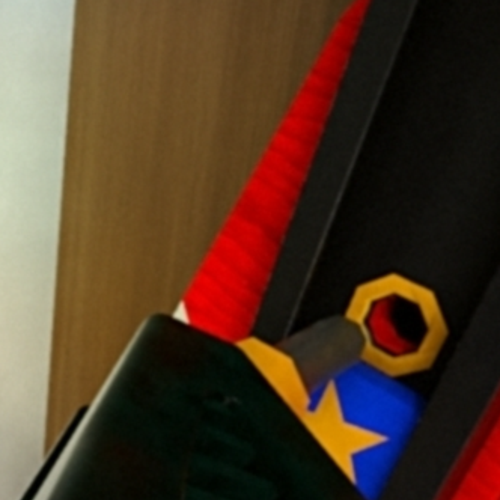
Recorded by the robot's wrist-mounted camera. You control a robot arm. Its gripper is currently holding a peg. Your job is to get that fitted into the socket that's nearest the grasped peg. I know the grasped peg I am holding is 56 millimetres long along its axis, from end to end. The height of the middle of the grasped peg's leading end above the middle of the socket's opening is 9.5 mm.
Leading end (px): (346, 336)
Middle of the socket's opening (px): (392, 325)
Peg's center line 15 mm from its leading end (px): (305, 361)
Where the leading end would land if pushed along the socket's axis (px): (373, 328)

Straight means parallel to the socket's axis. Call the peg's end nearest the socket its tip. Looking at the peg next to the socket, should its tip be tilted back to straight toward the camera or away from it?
Its tip should be tilted back toward the camera.

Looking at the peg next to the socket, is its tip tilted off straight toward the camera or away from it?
Its tip is tilted off away from the camera.

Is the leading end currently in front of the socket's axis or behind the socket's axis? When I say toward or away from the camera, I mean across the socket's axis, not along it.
Behind

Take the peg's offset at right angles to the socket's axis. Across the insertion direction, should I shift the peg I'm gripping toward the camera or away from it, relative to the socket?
I should shift it toward the camera.

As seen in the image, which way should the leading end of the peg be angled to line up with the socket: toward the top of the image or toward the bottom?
bottom
